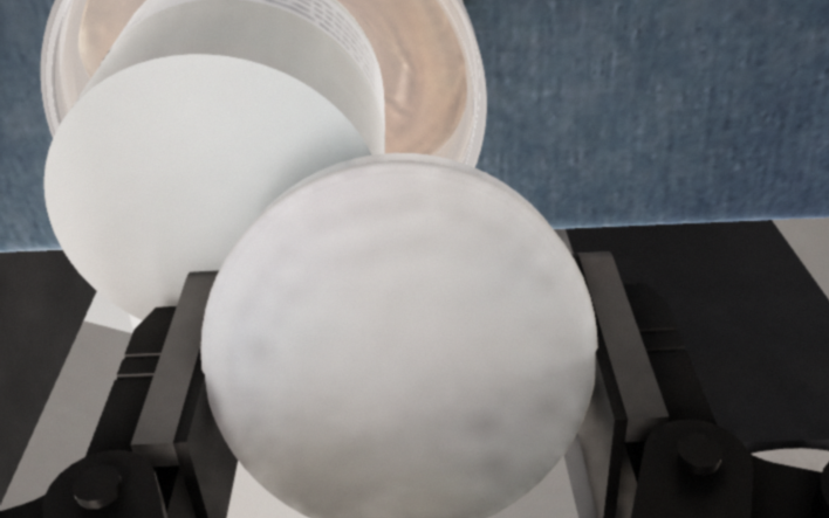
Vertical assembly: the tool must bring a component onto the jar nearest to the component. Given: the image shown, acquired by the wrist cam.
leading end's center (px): x=402, y=335
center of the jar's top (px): x=218, y=212
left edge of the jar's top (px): x=42, y=192
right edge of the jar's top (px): x=385, y=231
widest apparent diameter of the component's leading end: 368 px
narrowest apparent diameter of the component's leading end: 349 px
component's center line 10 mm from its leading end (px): x=401, y=359
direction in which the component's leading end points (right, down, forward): [-0.04, -0.21, 0.98]
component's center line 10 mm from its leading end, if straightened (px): x=403, y=383
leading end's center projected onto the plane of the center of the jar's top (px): x=399, y=278

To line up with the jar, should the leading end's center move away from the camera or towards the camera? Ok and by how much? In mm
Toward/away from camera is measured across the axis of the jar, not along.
8.3 mm towards

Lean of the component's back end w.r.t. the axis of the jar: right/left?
left

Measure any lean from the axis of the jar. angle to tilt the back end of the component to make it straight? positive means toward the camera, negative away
-20°

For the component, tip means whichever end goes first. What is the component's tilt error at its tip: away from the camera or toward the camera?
The tip is off by 20° away from the camera.
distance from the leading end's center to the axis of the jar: 28.9 mm
